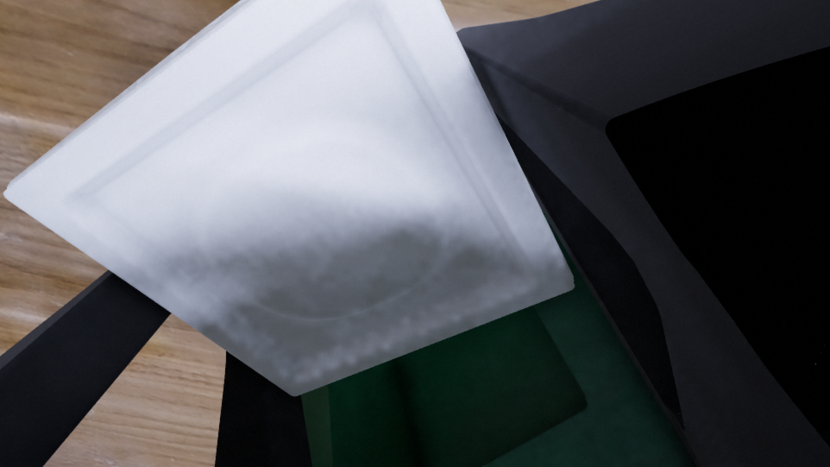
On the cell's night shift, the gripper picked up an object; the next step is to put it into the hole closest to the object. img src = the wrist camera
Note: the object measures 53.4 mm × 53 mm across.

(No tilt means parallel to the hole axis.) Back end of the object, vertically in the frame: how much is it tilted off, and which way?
11°, up
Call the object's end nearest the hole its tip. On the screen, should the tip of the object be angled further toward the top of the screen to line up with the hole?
Yes
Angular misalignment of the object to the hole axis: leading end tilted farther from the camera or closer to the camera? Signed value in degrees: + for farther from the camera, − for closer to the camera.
+2
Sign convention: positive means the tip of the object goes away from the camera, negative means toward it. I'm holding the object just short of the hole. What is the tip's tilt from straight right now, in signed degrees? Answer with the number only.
2
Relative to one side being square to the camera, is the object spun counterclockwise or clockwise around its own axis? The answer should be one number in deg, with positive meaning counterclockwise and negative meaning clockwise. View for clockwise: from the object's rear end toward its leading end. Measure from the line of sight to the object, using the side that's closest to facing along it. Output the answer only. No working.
-21
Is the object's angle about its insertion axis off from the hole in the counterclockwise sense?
No.
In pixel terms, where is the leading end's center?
(410, 244)
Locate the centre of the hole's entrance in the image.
(415, 348)
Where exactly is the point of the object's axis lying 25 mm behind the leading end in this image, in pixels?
(342, 156)
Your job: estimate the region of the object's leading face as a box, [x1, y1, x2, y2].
[293, 128, 580, 401]
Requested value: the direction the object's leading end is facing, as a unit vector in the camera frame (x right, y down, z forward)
[0.51, 0.67, 0.54]
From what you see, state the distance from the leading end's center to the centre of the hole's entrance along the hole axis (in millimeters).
15.1
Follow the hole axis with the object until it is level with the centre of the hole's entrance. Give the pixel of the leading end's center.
(451, 276)
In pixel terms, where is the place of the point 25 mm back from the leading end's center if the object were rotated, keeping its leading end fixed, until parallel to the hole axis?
(323, 175)
